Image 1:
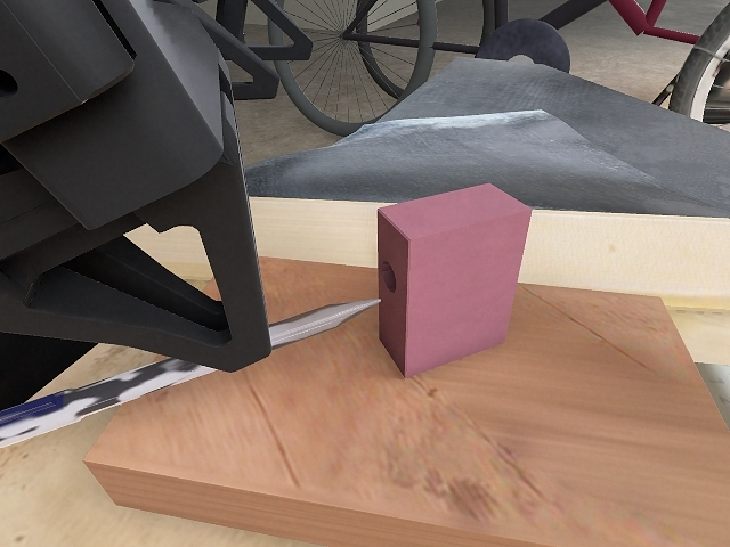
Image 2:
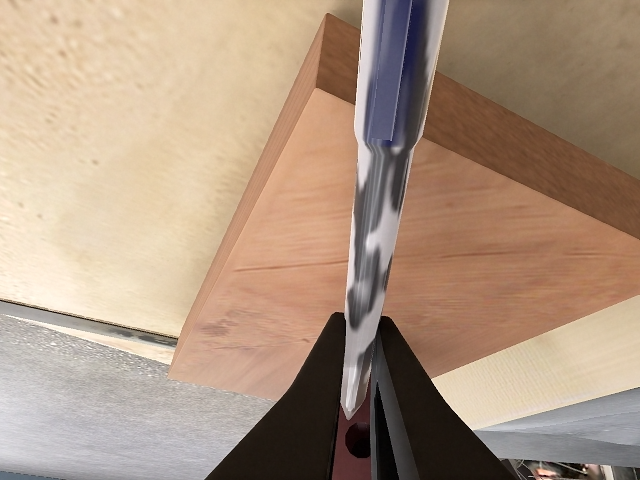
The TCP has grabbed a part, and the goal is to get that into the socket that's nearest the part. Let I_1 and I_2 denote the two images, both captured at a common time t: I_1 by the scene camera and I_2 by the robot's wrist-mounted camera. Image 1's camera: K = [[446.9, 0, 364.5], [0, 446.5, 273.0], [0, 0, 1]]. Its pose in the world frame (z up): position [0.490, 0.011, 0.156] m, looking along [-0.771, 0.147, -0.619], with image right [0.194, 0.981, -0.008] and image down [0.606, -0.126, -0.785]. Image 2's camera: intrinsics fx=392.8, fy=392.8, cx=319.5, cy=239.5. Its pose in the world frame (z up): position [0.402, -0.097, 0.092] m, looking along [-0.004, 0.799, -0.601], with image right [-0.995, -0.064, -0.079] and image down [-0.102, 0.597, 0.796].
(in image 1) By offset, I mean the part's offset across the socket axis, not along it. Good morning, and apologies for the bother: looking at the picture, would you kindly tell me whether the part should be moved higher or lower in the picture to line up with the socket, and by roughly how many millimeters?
Higher, by 6.3 mm
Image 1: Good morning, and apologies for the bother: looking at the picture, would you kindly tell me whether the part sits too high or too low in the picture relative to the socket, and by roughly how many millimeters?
Too low, by 6.3 mm
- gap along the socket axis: 4.7 mm
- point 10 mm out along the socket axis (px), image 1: (360, 284)
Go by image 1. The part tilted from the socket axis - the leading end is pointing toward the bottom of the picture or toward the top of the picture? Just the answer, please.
up
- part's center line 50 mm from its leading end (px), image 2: (361, 323)
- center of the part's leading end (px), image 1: (380, 299)
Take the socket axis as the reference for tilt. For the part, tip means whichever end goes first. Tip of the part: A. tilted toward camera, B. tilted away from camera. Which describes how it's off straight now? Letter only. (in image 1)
A
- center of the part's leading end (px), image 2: (348, 418)
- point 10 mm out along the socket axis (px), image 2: (359, 432)
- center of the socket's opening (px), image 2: (361, 439)
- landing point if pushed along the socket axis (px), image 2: (349, 422)
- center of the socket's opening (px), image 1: (389, 276)
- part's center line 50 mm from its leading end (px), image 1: (228, 351)
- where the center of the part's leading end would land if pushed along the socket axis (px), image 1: (393, 296)
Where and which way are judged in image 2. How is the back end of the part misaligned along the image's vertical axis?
Tilted up
